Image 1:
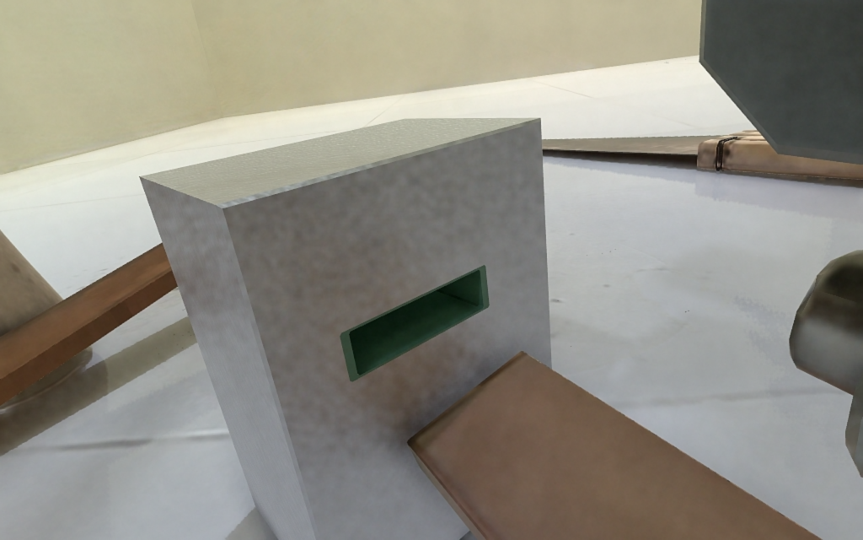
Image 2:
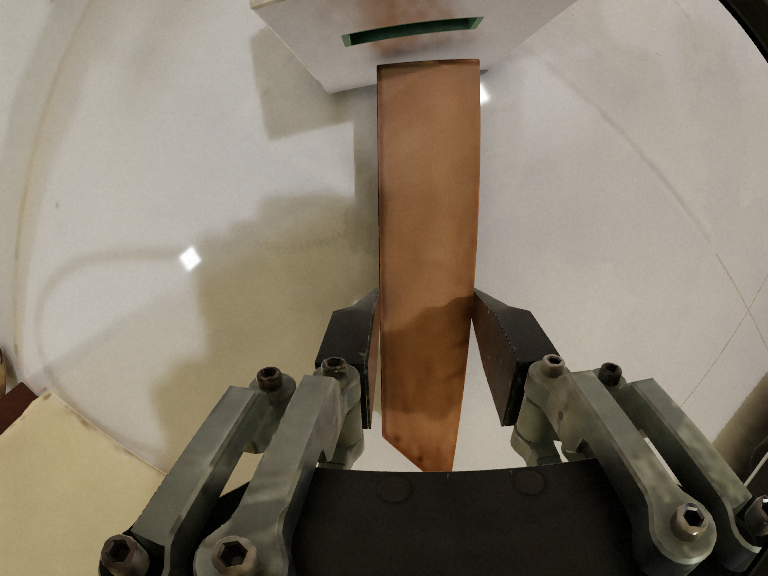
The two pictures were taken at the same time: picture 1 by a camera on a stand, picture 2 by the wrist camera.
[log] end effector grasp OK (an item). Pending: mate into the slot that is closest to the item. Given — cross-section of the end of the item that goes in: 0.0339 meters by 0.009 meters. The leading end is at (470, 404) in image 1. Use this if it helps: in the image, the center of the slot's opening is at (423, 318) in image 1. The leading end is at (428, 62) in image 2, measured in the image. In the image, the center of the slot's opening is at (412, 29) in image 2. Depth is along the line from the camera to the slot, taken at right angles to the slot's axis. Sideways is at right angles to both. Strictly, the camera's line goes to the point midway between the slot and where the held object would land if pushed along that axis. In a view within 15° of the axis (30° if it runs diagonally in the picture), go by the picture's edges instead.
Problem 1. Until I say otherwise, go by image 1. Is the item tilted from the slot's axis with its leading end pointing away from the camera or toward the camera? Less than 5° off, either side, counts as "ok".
Away
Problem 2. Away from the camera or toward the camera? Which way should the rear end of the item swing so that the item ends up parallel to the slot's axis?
Away
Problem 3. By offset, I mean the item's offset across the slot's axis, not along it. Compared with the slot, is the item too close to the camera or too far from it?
Too far
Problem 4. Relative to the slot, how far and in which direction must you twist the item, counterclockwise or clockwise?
Twist it 14° clockwise.
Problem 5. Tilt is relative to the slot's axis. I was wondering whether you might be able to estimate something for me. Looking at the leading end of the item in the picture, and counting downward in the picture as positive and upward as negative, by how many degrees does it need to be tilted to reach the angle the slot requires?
+7°
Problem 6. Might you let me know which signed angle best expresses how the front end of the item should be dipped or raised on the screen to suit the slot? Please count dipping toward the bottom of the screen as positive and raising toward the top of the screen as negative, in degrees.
+7°
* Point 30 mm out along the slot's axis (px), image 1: (538, 371)
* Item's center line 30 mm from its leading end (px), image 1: (565, 487)
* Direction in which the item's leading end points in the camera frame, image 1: [-0.50, -0.27, 0.82]
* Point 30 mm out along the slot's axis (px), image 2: (434, 130)
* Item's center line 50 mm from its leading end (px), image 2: (429, 205)
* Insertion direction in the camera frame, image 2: [-0.19, -0.92, -0.33]
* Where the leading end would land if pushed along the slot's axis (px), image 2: (426, 50)
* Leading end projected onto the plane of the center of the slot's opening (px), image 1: (458, 397)
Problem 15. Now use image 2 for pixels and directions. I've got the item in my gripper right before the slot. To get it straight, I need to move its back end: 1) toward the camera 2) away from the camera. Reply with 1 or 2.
2
